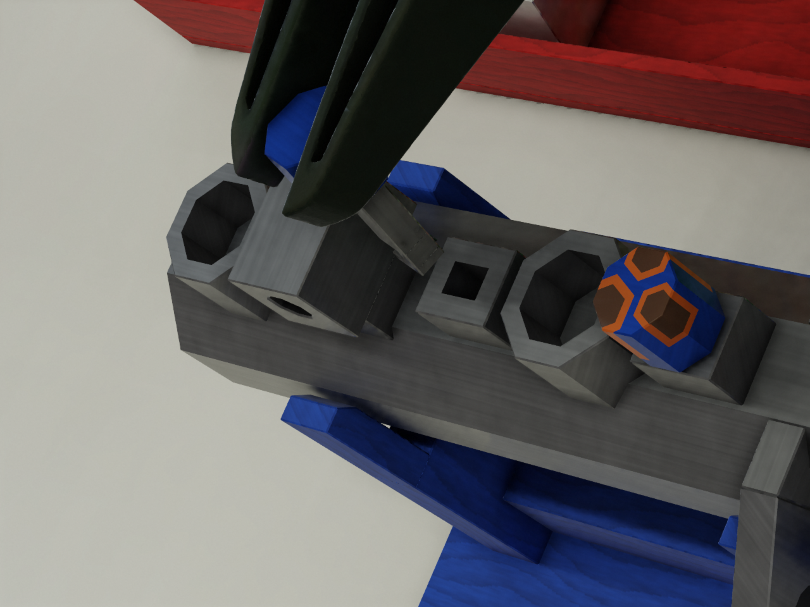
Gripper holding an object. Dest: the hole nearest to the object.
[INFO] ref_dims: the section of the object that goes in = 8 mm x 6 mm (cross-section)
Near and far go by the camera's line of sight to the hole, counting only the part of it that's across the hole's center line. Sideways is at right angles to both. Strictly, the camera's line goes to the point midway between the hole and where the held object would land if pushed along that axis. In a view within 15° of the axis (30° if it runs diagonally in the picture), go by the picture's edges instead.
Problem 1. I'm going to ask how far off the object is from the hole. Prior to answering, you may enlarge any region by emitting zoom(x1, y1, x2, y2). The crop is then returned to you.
zoom(280, 120, 530, 370)
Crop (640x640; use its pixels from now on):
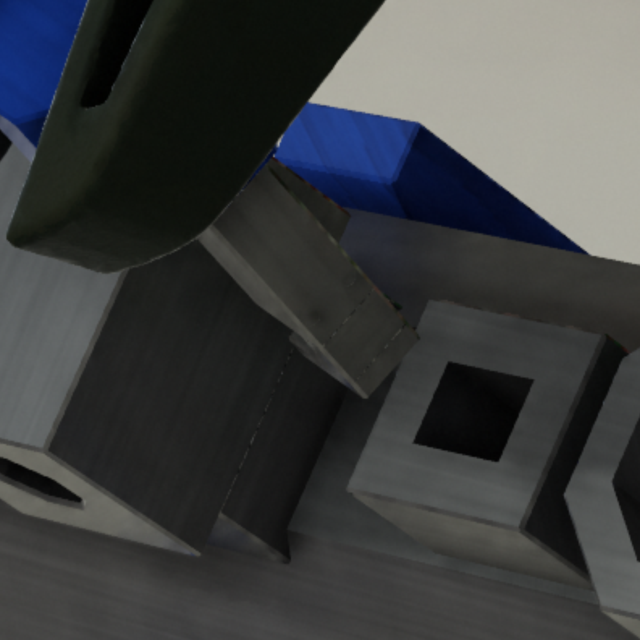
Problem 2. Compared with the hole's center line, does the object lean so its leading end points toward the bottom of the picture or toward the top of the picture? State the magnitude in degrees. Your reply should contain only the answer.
down, 9°
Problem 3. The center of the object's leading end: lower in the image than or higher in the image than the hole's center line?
lower
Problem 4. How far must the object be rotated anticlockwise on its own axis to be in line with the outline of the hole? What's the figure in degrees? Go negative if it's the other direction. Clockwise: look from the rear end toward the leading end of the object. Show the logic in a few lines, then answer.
Across its leading end, its midline runs from x=334, y=378 to x=390, y=316
Matched to the hole, that would run from x=343, y=382 to x=382, y=312
So it's rolled about 17° clockwise
So: +17
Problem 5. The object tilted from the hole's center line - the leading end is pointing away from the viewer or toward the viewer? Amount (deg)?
away, 1°
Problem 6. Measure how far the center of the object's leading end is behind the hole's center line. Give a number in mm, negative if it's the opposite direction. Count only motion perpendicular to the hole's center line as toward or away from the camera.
-2.6
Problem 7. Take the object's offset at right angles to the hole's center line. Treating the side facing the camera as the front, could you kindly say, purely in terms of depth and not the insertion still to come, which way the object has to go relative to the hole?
Toward the back
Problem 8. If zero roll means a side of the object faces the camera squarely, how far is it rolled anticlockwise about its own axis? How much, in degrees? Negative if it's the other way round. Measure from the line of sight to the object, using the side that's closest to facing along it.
+9
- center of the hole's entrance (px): x=473, y=411
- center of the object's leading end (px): x=362, y=347
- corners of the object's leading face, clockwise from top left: x=357, y=293, x=423, y=339, x=367, y=402, x=302, y=355
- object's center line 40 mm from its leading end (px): x=80, y=32
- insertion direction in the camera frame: [0.59, 0.41, 0.70]
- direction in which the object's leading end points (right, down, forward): [0.48, 0.52, 0.71]
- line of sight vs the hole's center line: 45°
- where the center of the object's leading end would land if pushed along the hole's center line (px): x=486, y=437
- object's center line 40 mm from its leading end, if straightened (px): x=16, y=95
